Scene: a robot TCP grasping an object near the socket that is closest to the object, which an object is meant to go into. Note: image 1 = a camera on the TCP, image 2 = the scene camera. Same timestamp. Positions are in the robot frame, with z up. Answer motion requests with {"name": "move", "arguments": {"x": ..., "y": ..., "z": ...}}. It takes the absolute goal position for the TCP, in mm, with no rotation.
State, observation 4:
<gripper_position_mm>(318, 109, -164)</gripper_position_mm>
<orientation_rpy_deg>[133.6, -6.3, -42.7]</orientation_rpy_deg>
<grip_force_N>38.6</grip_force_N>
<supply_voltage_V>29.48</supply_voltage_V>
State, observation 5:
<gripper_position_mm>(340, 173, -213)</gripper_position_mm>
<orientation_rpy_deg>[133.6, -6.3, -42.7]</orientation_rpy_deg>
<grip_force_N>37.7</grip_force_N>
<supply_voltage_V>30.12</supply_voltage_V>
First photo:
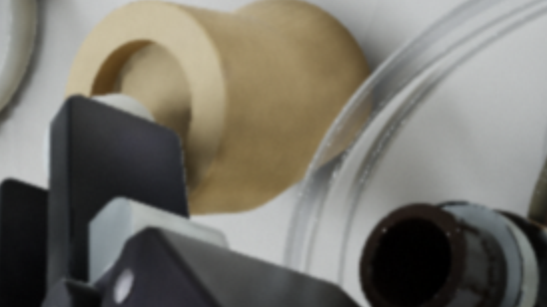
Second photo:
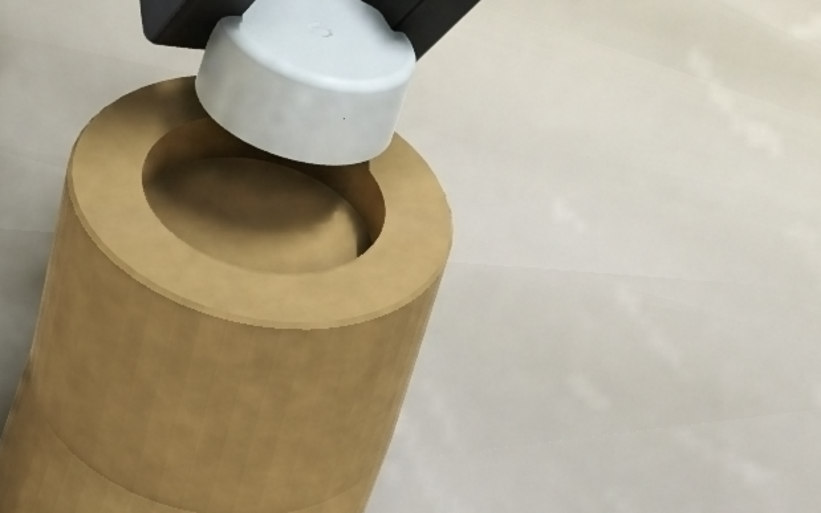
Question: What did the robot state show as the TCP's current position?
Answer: (340, 173, -213)
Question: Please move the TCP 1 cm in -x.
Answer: {"name": "move", "arguments": {"x": 330, "y": 173, "z": -213}}
